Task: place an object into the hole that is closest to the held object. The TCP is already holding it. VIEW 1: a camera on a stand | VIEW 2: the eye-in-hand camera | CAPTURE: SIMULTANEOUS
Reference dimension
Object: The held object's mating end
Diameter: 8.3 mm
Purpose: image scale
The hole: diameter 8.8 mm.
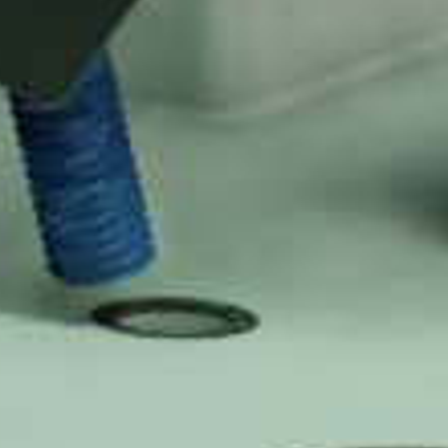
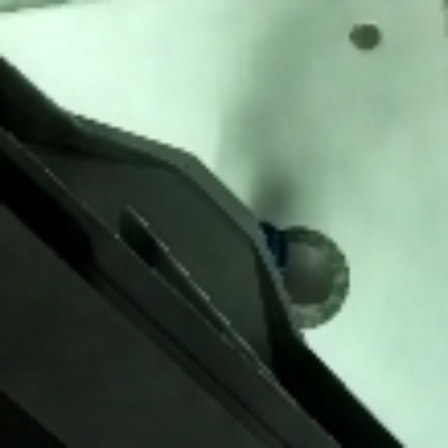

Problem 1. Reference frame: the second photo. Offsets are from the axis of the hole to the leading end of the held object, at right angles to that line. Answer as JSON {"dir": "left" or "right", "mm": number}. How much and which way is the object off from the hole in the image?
{"dir": "left", "mm": 4.6}
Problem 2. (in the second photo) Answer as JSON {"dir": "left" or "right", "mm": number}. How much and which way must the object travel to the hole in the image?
{"dir": "right", "mm": 4.6}
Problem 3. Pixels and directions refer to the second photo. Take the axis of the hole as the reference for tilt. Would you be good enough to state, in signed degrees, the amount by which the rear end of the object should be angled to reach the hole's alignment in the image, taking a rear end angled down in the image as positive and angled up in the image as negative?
+3°
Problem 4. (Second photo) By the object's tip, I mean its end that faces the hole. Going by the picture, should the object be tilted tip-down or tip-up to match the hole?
tip-up
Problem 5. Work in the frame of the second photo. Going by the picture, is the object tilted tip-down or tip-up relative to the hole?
tip-down
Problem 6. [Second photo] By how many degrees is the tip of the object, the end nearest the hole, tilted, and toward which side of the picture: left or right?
19° to the right
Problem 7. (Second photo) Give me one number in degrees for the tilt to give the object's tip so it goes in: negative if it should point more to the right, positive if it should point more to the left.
+19°
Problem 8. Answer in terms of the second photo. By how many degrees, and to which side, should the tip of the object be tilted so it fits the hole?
19° to the left
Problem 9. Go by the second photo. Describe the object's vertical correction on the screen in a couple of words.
Move it down
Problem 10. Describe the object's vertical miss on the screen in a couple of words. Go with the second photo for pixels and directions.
Too far up
